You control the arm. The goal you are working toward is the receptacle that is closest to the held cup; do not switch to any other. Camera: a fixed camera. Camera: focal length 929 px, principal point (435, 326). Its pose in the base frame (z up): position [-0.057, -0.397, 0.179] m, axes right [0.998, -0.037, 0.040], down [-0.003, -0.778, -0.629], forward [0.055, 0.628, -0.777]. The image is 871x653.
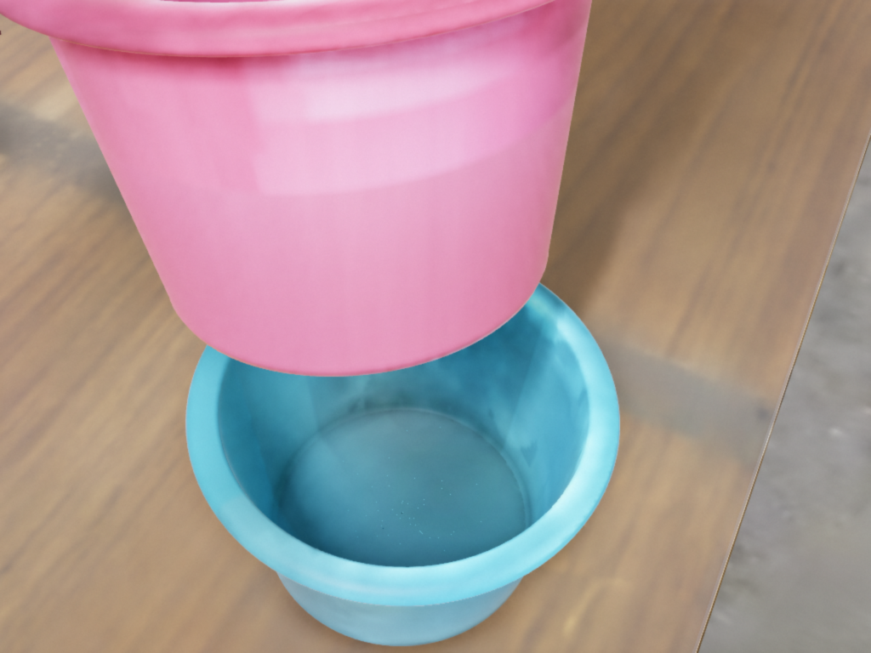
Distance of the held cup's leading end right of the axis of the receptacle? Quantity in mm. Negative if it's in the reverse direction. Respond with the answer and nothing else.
-7

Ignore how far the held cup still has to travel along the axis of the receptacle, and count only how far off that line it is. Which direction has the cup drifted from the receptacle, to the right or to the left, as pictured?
It has drifted to the left.

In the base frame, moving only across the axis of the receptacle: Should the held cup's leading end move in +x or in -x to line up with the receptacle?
+x

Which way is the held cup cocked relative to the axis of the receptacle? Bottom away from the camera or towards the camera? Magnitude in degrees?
towards, 13°

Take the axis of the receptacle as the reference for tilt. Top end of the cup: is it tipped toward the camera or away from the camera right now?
away

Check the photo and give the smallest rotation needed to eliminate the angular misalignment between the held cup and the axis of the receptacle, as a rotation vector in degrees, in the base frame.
[13, 5, 0]

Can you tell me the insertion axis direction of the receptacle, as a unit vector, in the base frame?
[0.00, 0.00, -1.00]

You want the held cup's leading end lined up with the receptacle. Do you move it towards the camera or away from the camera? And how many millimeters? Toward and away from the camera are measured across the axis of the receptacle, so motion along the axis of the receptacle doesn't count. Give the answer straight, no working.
away, 3 mm

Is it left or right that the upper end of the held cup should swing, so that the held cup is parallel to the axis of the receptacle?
right

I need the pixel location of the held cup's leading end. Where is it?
(359, 257)

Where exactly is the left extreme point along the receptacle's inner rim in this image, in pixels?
(216, 392)

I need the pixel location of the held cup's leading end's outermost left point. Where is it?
(173, 271)

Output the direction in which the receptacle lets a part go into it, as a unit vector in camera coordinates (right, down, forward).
[-0.04, 0.63, 0.78]

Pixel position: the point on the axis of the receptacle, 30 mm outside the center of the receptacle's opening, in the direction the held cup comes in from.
(408, 275)

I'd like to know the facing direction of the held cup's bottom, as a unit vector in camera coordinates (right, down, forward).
[0.06, 0.79, 0.62]

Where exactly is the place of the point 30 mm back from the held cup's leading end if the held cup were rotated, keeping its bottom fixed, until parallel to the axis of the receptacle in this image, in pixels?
(353, 78)

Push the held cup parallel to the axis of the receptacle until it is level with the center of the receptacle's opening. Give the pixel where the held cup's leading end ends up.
(364, 406)

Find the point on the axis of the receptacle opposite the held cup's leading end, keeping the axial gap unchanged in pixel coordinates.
(409, 242)
